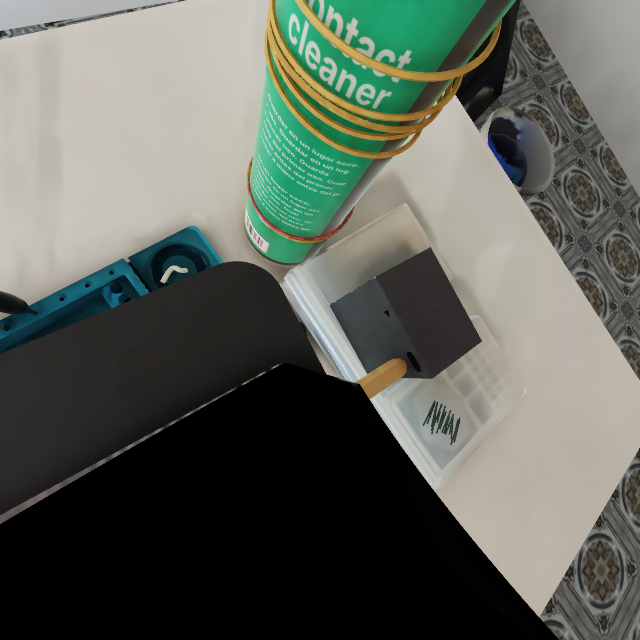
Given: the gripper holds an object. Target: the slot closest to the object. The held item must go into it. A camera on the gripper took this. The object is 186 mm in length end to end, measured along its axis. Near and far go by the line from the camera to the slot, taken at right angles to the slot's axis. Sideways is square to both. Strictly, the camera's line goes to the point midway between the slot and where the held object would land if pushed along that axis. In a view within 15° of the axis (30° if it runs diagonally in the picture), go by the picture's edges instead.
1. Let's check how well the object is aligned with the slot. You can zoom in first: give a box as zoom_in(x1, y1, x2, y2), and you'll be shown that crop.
zoom_in(340, 330, 440, 430)
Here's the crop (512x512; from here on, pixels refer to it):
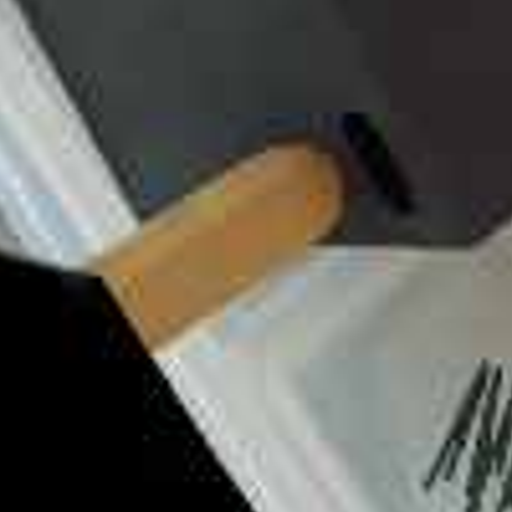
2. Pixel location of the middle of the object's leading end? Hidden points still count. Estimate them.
(330, 169)
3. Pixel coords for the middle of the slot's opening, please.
(378, 163)
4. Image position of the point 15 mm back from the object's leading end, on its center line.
(214, 245)
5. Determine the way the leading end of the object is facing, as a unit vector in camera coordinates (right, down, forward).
[0.83, -0.43, 0.35]
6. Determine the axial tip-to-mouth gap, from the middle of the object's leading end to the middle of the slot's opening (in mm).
3.1
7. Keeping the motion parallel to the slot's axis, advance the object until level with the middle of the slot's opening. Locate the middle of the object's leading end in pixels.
(353, 153)
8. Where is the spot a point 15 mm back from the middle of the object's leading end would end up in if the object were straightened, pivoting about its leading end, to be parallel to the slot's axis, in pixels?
(215, 249)
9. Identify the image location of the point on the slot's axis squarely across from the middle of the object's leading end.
(355, 180)
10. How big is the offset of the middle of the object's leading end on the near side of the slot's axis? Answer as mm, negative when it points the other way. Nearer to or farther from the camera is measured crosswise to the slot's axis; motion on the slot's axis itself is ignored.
-2.6
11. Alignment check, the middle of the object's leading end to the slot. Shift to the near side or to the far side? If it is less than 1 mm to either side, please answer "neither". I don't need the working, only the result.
near side
